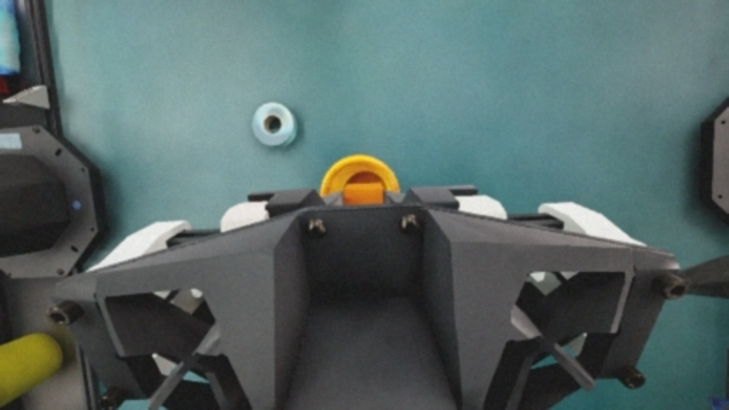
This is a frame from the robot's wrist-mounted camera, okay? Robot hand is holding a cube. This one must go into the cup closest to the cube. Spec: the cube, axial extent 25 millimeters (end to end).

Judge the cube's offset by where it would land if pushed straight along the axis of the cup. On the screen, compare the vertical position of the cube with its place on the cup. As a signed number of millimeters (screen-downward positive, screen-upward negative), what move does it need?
-2.8 mm
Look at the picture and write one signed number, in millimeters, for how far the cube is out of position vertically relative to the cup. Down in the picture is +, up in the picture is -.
+2.8 mm
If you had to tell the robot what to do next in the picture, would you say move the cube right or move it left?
I'd say move it left.
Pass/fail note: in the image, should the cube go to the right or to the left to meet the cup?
To the left
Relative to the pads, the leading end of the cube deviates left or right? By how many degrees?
right, 1.2°
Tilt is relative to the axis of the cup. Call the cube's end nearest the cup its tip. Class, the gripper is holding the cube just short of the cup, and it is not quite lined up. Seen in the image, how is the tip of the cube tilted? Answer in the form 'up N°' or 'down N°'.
up 8.3°
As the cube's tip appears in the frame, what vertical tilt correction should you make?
Tip tilted down
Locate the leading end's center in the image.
[364, 200]
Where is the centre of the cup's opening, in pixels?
[359, 196]
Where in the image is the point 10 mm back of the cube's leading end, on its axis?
[364, 203]
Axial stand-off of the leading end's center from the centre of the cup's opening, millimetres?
Hard to tell when looking along the axis: probably 0 to 16 mm. A side view would settle it.
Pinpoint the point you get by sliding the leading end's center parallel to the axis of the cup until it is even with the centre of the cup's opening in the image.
[364, 200]
